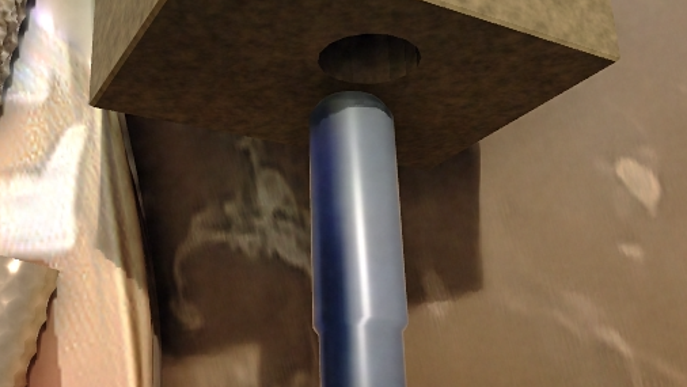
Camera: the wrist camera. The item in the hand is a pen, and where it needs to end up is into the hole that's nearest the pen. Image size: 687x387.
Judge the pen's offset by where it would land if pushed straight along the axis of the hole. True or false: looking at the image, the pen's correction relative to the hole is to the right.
True

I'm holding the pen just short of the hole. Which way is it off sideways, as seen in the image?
Left.

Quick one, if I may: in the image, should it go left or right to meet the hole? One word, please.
right

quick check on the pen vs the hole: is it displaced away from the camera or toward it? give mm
away from the camera, 9.0 mm

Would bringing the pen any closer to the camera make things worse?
No

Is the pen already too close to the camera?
No
